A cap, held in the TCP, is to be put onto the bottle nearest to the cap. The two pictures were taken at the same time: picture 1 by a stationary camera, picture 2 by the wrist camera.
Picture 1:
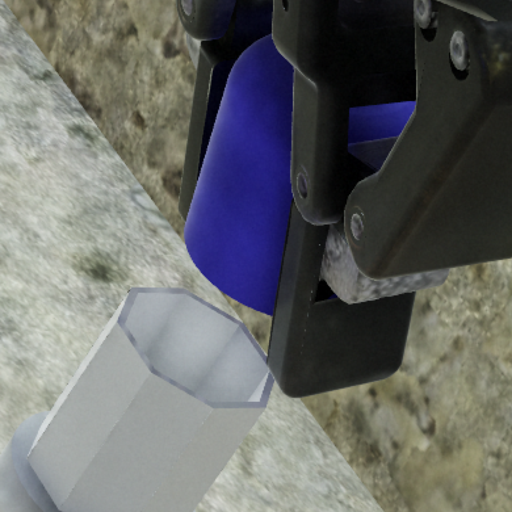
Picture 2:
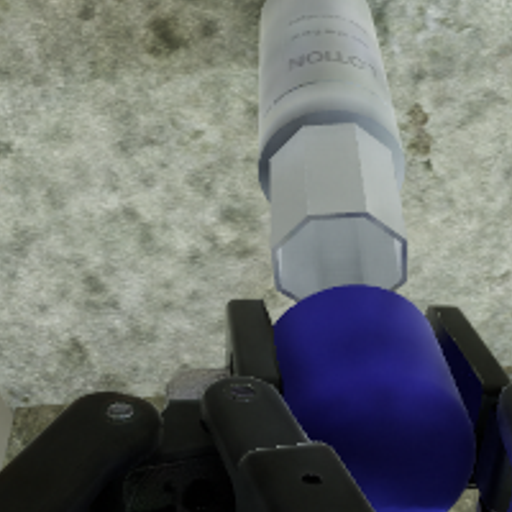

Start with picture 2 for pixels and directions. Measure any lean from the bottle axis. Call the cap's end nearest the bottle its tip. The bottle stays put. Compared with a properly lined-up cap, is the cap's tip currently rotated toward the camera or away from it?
The tip is rotated 15° away from the camera.
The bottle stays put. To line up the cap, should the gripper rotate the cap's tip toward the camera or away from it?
Rotate the tip 15° toward the camera.
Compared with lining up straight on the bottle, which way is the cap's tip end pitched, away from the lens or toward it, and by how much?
Away from the lens, 15°
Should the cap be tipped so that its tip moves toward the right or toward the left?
Its tip should move toward the right.
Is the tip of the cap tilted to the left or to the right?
The tip is tilted to the left.
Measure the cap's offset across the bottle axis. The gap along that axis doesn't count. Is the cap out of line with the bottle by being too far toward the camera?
No
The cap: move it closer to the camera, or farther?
Closer
